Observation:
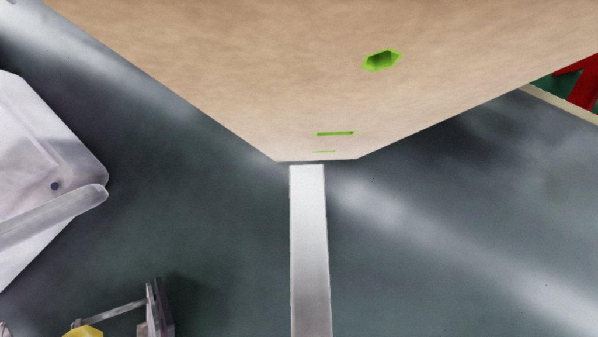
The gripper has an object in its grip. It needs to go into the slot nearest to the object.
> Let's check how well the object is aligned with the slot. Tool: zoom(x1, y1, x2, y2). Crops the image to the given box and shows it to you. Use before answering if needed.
zoom(190, 60, 410, 280)
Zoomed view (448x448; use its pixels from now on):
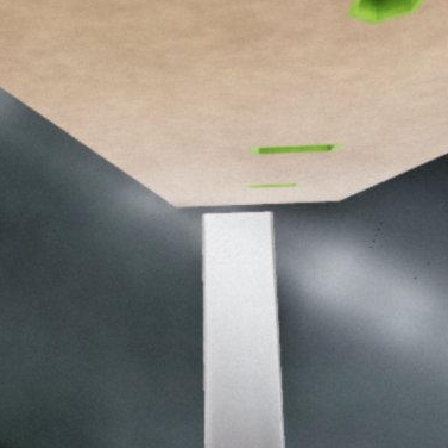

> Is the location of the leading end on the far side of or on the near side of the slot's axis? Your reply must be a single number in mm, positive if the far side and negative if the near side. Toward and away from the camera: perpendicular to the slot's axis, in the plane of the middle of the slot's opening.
-6.9

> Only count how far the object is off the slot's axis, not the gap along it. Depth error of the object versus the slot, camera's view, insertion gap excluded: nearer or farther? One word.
nearer

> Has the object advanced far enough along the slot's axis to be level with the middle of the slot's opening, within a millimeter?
No

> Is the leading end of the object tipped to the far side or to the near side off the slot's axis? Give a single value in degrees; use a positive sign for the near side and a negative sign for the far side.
-3

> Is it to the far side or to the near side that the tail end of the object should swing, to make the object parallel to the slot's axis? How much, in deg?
Far side, 3 degrees
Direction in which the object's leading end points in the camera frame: [-0.02, -0.99, 0.12]
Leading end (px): (237, 213)
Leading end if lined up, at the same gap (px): (298, 215)
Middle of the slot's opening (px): (295, 149)
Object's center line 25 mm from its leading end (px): (242, 432)

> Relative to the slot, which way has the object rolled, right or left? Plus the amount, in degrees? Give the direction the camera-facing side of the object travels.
Left, 2 degrees
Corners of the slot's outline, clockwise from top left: (259, 147), (336, 144), (330, 151), (257, 153)
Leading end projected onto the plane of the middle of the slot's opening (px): (234, 140)

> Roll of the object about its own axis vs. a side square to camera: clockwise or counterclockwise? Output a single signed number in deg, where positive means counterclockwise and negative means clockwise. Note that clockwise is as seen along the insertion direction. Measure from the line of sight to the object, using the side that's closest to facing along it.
+2
